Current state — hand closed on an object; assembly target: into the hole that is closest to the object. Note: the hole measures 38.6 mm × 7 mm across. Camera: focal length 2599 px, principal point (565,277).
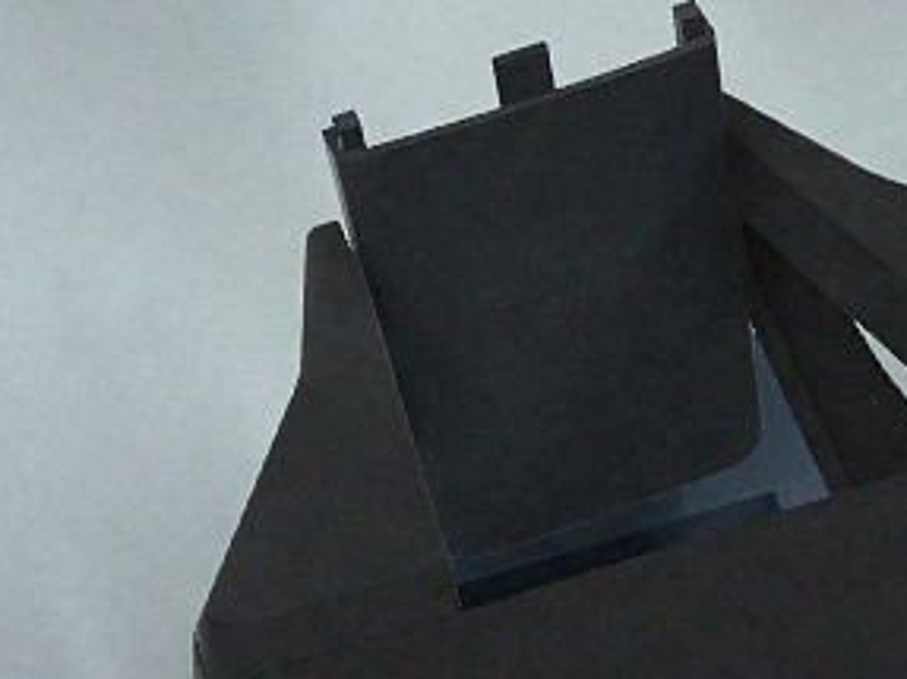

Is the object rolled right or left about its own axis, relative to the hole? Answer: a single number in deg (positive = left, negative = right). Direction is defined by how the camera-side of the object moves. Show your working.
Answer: Across its leading end, its midline runs from (446,556) to (752,447)
Matched to the hole, that would run from (445,555) to (753,448)
So it's rolled about 0°
Final answer: 0

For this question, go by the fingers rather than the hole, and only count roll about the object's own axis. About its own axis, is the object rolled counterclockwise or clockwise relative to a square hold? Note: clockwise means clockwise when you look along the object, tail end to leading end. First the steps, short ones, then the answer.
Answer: Across its leading end, its midline runs from (446,556) to (752,447)
Square in the fingers, that would run from (444,551) to (754,452)
So it's rolled about 2° counterclockwise
Final answer: Counterclockwise

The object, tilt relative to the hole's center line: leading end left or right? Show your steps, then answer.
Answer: Leading end at (600,501)
50 mm back along its center line: (533,147)
If it were straight, that would be at (612,210)
The difference has a component of 82.7 px left
At about 10.63 px/mm, that's 82.7 / 10.63 = 7.8 mm
Its tail end leans asin(7.8 / 50) = 9° that way, so its leading end points right
Final answer: Right

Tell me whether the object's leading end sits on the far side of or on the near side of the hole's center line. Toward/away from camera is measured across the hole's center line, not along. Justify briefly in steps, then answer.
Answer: Leading end at (600,501), hole at (625,563)
Gap along the axis ≈ 11.5 mm
Pushed straight in, it lands at (598,557)
Its miss has a component of 4.8 px to the far side
Scale that way ≈ 7.7 px/mm
Offset = 4.8 / 7.7 = 0.6 mm
Final answer: Far side

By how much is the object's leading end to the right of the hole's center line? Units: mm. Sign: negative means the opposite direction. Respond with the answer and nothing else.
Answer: -3.0

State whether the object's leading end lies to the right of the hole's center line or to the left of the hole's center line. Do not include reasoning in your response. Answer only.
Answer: Left

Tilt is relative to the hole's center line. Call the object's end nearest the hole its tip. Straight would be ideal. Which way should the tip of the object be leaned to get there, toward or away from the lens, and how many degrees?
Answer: Away from the lens, 10°

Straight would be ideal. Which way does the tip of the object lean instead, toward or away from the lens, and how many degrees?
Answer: Toward the lens, 10°
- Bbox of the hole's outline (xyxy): [452, 497, 789, 628]
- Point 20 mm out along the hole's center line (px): (630,464)
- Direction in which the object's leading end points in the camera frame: [0.14, 0.73, 0.67]
